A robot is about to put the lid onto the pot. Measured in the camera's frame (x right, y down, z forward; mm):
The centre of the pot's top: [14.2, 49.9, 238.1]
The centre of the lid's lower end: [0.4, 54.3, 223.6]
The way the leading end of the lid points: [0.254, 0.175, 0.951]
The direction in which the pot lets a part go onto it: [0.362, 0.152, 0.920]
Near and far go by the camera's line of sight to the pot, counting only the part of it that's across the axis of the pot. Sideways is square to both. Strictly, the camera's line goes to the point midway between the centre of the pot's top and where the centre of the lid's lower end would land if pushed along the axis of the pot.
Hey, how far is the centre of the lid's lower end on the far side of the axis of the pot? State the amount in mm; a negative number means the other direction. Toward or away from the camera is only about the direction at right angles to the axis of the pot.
9
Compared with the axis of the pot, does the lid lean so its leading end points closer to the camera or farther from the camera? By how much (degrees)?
7 degrees farther
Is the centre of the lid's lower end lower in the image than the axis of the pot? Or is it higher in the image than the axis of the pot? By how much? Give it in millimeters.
5 mm lower
